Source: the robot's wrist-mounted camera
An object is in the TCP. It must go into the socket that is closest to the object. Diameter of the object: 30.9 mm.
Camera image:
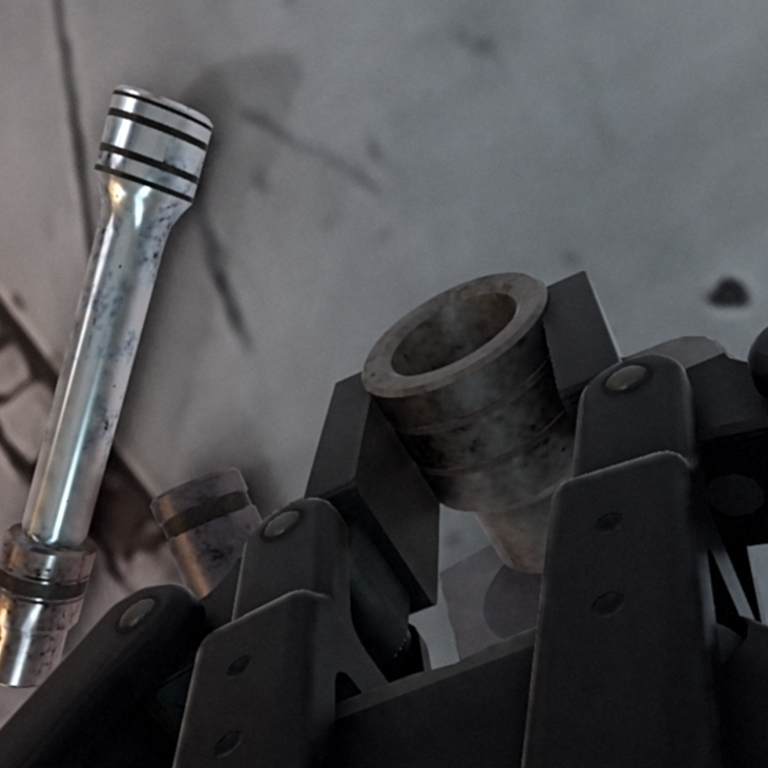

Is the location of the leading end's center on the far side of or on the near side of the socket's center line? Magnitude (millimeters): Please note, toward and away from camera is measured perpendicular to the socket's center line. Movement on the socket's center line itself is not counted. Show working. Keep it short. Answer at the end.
Leading end at x=558, y=527, socket at x=559, y=579
Gap along the axis ≈ 11.9 mm
Pushed straight in, it lands at x=585, y=575
Its miss has a component of 9.2 px to the near side
Scale that way ≈ 3.24 px/mm
Offset = 9.2 / 3.24 = 2.8 mm
Final answer: Near side, 2.8 mm
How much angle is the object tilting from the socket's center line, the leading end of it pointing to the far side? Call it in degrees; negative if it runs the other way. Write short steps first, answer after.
Leading end at x=558, y=527
30 mm back along its center line: x=485, y=393
If it were straight, that would be at x=481, y=388
The difference has a component of 5.8 px to the near side
At about 2.44 px/mm, that's 5.8 / 2.44 = 2.4 mm
Its tail end leans asin(2.4 / 30) = 5° that way, so its leading end points to the far side
Final answer: 5
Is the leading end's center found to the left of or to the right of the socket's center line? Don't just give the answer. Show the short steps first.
Leading end at x=558, y=527, socket at x=559, y=579
Gap along the axis ≈ 11.9 mm
Pushed straight in, it lands at x=585, y=575
Its miss has a component of 24.0 px right
Scale that way ≈ 5.46 px/mm
Offset = 24.0 / 5.46 = 4.4 mm
Final answer: Right
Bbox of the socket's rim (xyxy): [483, 521, 641, 644]
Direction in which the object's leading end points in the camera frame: [0.42, 0.73, 0.53]
